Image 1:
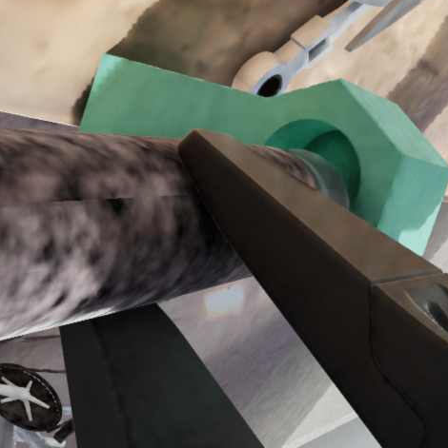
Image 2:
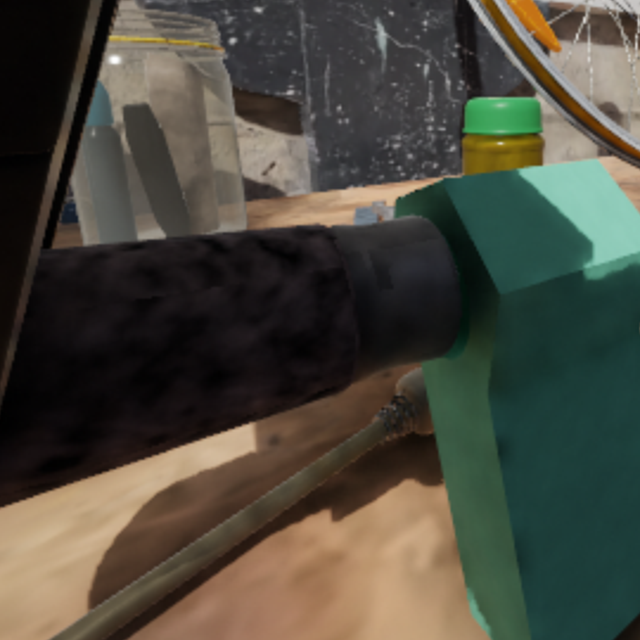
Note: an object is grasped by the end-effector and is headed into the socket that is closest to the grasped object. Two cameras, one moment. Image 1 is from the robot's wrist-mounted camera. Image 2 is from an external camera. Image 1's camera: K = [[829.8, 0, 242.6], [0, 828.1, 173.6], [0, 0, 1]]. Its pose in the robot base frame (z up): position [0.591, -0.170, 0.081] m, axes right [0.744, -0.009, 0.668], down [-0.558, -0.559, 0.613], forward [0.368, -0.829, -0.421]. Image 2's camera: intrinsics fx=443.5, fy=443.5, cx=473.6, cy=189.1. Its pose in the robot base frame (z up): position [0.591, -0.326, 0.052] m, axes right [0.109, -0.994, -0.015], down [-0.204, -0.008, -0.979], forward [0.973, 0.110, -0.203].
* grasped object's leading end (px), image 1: (298, 204)
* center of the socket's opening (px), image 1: (305, 175)
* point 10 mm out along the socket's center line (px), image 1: (284, 172)
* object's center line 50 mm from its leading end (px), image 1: (160, 215)
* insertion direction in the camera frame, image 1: [0.48, 0.08, 0.87]
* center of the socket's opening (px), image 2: (434, 290)
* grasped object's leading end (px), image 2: (427, 284)
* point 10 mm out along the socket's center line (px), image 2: (380, 305)
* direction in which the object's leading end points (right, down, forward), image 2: [0.81, -0.07, 0.58]
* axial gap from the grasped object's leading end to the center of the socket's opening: 0.36 cm
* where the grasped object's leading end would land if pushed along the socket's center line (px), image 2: (446, 279)
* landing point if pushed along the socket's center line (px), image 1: (305, 205)
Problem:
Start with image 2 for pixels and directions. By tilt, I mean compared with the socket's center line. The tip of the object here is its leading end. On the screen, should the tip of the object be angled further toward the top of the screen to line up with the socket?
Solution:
Yes
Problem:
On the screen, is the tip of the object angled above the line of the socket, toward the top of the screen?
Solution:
No
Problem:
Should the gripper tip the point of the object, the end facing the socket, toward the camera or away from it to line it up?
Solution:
Toward the camera
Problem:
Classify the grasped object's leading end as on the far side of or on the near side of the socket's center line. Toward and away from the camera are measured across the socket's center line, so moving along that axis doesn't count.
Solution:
near side
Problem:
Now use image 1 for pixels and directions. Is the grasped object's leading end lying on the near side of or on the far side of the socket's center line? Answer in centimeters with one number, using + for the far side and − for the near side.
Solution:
-0.09
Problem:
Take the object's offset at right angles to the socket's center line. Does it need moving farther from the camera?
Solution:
Yes.
